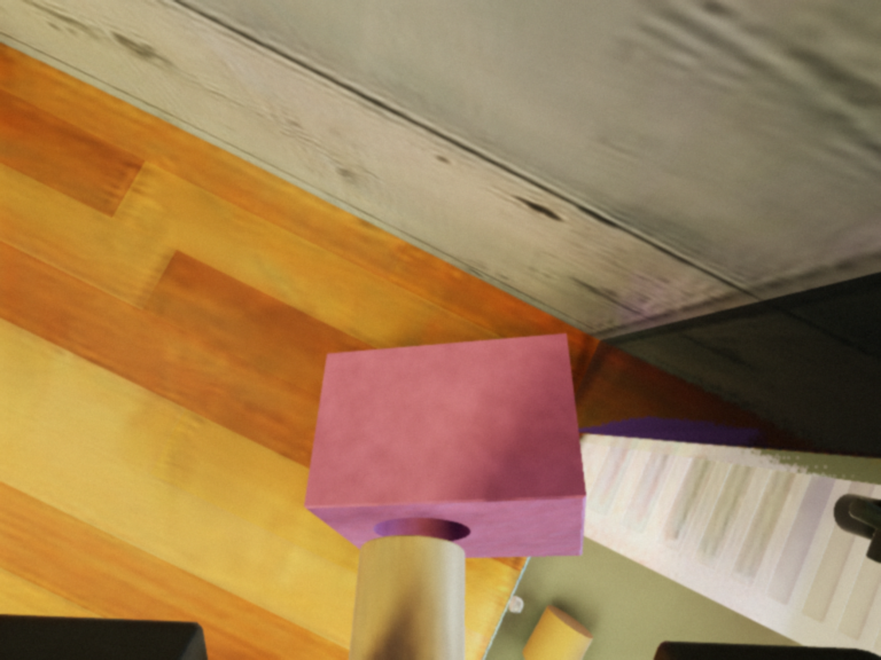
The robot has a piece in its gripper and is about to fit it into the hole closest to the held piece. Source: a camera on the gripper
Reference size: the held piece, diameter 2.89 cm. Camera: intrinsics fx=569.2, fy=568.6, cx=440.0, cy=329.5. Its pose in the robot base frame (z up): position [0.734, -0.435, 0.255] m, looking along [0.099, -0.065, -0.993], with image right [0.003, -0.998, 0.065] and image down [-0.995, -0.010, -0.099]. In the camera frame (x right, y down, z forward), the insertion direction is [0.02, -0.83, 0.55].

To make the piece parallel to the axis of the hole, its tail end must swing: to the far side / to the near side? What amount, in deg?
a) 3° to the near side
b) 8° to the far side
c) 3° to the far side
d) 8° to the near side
c
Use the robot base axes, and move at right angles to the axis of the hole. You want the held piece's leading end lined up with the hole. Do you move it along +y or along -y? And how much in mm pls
-y, 3 mm
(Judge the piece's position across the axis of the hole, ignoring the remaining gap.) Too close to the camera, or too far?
Too close.
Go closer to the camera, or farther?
Farther.
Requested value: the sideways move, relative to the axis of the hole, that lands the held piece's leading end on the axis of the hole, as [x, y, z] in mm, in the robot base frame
[-8.5, -2.8, -15.9]
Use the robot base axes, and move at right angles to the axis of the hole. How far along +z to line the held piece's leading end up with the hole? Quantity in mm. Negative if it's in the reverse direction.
-16
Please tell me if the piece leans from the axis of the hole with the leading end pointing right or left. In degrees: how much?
0°
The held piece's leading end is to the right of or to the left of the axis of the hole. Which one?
left
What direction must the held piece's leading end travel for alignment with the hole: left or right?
right
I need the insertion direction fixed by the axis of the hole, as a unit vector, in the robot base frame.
[0.88, -0.05, -0.47]
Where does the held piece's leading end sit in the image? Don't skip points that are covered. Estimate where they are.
[412, 549]
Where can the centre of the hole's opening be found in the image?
[421, 531]
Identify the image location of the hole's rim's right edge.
[470, 532]
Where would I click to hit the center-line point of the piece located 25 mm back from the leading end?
[407, 653]
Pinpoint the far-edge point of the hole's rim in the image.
[421, 542]
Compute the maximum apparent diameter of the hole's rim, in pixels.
97 px
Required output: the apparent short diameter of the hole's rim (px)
25 px
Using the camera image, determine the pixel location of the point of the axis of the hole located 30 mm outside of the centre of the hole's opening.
[417, 639]
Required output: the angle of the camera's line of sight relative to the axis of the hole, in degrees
76°
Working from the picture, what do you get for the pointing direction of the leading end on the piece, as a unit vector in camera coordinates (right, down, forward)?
[0.02, -0.80, 0.59]
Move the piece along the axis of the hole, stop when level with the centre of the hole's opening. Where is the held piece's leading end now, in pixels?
[414, 514]
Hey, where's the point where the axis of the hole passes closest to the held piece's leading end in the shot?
[420, 563]
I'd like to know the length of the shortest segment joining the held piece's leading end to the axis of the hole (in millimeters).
18 mm
